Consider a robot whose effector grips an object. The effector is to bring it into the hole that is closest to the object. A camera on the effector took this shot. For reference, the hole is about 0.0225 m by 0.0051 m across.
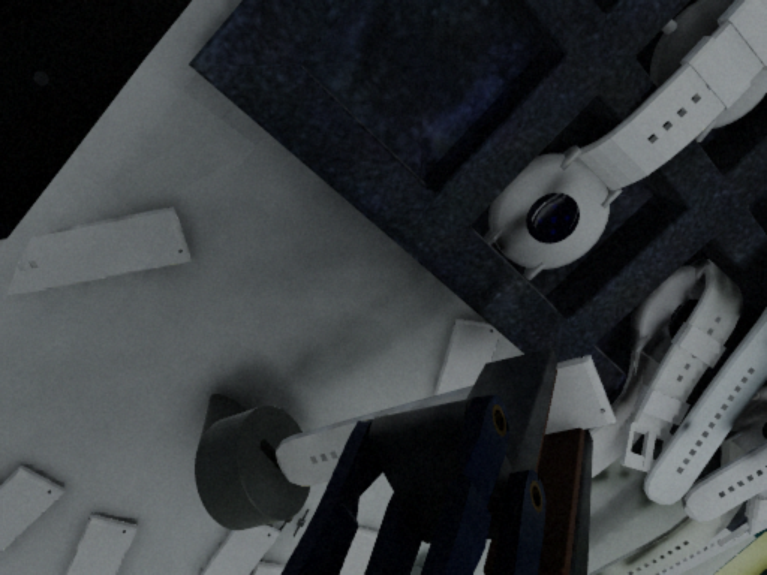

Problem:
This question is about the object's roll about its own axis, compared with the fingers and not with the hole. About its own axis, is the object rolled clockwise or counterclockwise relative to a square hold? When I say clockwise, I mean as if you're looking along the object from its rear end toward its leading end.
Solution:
Clockwise

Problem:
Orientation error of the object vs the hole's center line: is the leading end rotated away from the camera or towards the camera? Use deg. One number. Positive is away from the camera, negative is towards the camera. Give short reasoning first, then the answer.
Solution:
Leading end at x=280, y=466
50 mm back along its center line: x=394, y=438
If it were straight, that would be at x=393, y=434
The difference has a component of 0.5 px towards the camera
At about 1.35 px/mm, that's 0.5 / 1.35 = 0.4 mm
Its rear end leans asin(0.4 / 50) = 0° that way
Answer: 0

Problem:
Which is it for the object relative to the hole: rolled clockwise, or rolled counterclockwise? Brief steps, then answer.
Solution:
Across its leading end, its midline runs from x=273, y=452 to x=287, y=479
Matched to the hole, that would run from x=271, y=455 to x=289, y=475
So it's rolled about 20° clockwise
Answer: Clockwise

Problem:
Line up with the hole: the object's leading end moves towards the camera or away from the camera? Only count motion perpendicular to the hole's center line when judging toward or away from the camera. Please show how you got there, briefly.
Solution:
Leading end at x=280, y=466, hole at x=277, y=460
Gap along the axis ≈ 4.6 mm
Pushed straight in, it lands at x=271, y=468
Its miss has a component of 8.2 px towards the camera
Scale that way ≈ 1.69 px/mm
Offset = 8.2 / 1.69 = 4.9 mm
Answer: Away

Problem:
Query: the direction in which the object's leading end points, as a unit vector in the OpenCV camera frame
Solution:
[-0.85, 0.32, 0.42]

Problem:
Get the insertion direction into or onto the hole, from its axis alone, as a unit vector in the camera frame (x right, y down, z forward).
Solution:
[-0.85, 0.34, 0.40]

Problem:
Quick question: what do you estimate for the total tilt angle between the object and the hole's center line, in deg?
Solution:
2°
